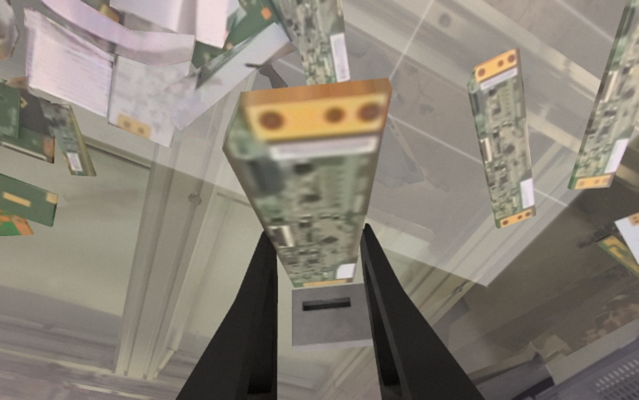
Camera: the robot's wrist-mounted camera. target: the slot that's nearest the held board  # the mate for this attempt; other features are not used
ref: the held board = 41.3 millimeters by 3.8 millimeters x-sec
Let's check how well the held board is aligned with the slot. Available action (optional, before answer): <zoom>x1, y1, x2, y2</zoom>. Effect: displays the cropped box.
<zoom>180, 70, 510, 400</zoom>
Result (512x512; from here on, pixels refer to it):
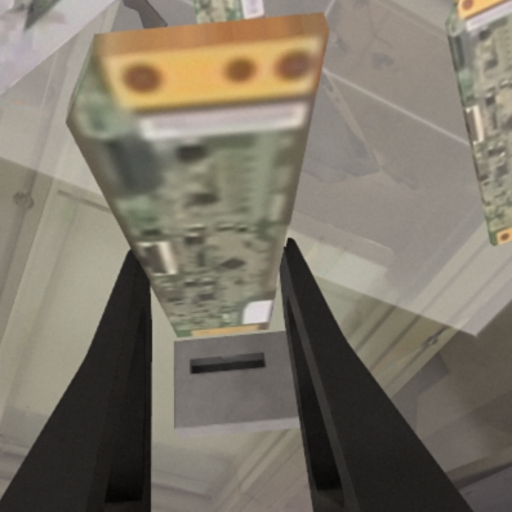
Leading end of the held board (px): [222, 329]
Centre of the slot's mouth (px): [227, 363]
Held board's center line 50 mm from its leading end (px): [217, 294]
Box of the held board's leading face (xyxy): [177, 321, 268, 338]
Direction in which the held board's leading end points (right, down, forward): [0.05, 0.50, 0.86]
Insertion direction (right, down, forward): [0.07, 0.61, 0.79]
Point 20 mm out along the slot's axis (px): [225, 352]
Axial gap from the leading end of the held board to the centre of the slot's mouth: 82.1 mm
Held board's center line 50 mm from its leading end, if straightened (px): [214, 277]
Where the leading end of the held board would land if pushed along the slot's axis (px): [230, 381]

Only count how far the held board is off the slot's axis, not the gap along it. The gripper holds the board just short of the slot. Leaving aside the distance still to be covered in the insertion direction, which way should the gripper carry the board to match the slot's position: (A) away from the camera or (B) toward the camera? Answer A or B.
A

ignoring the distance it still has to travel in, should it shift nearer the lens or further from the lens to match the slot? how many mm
further from the lens, 10.8 mm

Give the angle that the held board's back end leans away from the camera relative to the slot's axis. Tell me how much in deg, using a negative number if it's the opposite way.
-7.8

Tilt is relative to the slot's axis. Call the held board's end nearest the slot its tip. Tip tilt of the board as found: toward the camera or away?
As found, the tip is tilted 7.8° away from the camera.
